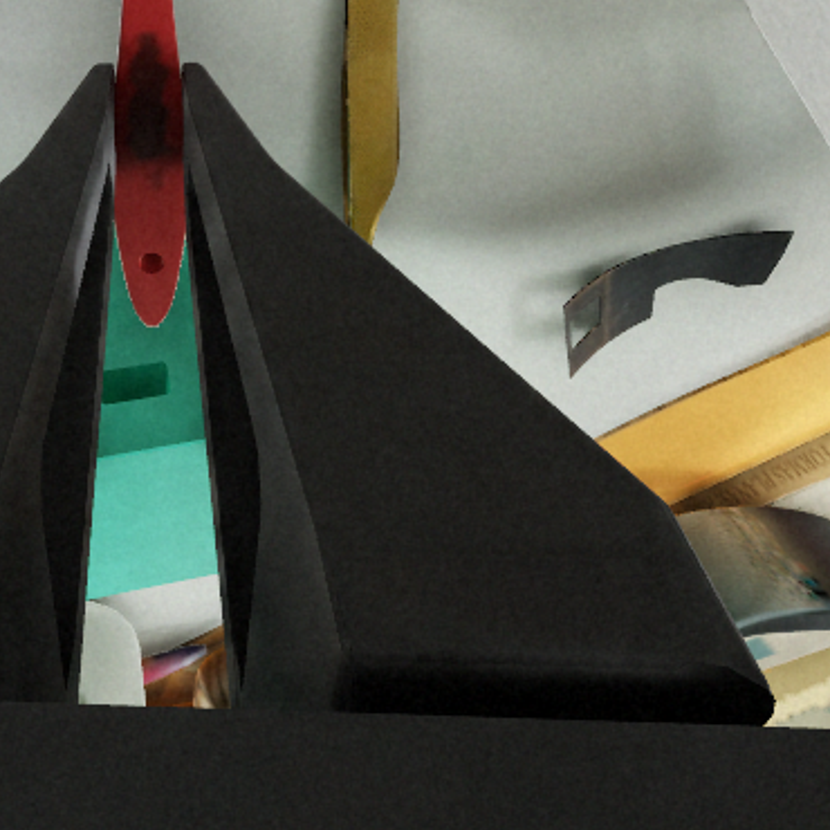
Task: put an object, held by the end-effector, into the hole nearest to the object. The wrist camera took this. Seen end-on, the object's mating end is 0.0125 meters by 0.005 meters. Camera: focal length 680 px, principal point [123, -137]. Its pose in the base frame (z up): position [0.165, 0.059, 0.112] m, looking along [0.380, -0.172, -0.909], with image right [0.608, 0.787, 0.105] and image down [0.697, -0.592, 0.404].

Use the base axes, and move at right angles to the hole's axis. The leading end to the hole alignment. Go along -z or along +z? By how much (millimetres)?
1.3 mm +z
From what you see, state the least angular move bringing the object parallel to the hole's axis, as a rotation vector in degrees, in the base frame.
[5, 6, 1]
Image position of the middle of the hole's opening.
[134, 382]
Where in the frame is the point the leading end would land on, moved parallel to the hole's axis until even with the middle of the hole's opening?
[153, 372]
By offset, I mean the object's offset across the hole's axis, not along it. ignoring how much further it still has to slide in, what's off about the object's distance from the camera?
it's too far
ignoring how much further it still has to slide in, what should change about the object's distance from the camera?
make it closer
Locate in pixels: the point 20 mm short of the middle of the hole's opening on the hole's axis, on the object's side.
[131, 313]
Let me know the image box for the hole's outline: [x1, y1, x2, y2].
[97, 361, 171, 405]
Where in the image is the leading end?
[151, 316]
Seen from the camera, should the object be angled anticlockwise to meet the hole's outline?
Yes
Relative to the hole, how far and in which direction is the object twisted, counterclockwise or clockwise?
It's twisted 8° clockwise.
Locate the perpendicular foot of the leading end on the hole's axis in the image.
[132, 326]
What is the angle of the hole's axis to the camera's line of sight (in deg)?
28
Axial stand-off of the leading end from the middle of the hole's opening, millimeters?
16.5 mm
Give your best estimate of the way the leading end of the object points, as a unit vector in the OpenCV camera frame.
[0.03, 0.96, 0.28]
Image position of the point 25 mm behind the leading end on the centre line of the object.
[149, 200]
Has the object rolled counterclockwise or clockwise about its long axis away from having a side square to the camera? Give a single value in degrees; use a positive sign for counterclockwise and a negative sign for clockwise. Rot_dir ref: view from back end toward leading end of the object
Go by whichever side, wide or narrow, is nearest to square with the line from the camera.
+1
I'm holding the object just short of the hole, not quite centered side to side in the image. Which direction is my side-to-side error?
Rightward.
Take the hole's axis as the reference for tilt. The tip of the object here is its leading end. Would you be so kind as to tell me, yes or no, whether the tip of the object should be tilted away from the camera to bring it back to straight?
Yes
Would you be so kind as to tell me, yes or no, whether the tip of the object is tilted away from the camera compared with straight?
No
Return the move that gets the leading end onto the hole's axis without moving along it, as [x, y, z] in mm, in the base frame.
[-2.2, -3.0, 1.3]
